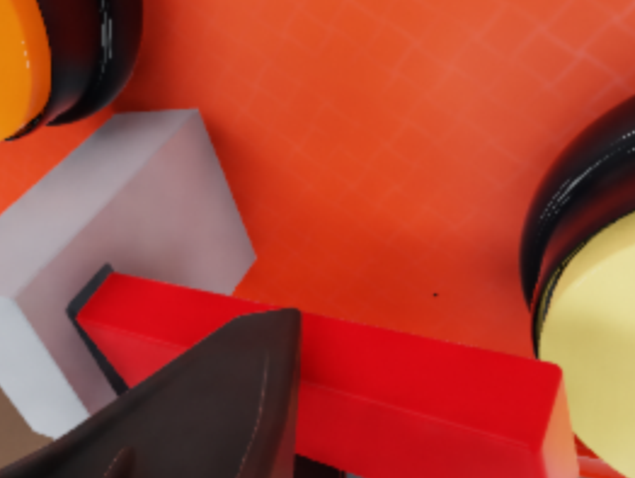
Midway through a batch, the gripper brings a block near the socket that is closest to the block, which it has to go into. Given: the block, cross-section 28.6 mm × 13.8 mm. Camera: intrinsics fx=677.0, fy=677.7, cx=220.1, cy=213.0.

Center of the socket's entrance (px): [115, 333]
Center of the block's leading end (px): [123, 334]
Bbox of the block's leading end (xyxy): [71, 268, 167, 396]
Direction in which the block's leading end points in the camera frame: [-0.77, -0.09, 0.63]
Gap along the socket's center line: 1.6 mm
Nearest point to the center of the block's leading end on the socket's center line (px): [120, 335]
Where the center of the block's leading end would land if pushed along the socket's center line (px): [117, 333]
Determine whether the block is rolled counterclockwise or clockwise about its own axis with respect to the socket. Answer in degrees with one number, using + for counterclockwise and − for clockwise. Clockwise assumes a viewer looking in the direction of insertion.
6.1
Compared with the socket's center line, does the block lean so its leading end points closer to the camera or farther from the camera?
Farther
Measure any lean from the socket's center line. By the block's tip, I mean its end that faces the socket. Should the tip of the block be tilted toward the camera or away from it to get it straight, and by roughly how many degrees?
Toward the camera, 2.7°
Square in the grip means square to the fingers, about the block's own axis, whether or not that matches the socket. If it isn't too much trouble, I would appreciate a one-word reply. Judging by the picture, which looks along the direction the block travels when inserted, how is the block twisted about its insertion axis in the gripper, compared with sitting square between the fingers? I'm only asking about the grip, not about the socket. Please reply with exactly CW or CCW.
CCW
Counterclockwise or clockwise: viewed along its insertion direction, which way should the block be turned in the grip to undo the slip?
It should be turned clockwise in the grip.
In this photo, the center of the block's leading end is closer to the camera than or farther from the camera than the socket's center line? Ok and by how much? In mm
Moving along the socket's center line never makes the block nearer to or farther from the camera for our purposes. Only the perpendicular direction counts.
0.7 mm farther
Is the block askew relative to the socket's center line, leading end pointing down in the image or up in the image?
Up
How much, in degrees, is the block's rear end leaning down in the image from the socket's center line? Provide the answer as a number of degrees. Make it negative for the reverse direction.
3.5
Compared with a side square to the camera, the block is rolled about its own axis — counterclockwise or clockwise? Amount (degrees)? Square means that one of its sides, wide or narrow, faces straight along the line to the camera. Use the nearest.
27.4° clockwise
